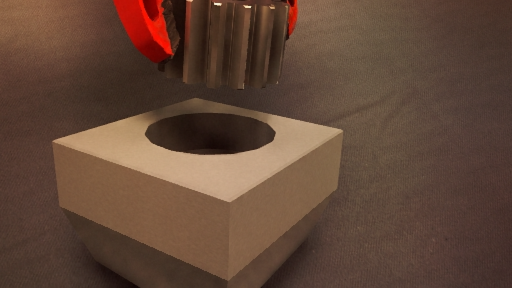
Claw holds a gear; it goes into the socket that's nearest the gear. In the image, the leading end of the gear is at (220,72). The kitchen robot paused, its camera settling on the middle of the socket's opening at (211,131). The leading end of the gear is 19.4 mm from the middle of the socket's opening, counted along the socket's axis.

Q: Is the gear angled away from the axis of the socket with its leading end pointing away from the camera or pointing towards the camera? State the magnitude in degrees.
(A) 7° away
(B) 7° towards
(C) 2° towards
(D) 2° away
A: D

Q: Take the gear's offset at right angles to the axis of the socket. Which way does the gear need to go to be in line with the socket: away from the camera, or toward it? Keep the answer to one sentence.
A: It needs to go toward the camera.

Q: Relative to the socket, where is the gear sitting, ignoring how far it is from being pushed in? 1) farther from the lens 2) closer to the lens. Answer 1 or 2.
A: 1

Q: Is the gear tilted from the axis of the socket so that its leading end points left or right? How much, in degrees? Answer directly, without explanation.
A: Left, 3°

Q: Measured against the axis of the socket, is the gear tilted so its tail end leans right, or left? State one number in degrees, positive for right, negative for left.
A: 3

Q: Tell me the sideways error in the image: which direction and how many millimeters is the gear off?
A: Right, 2.9 mm

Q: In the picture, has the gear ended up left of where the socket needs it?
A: No
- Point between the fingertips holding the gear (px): (222,57)
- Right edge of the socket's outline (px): (275,131)
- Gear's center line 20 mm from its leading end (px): (224,13)
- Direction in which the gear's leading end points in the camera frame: [-0.10, 0.92, 0.37]
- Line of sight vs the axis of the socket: 71°
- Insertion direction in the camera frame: [-0.04, 0.94, 0.34]
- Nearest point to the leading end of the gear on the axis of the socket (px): (211,76)
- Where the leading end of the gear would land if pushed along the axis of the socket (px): (219,125)
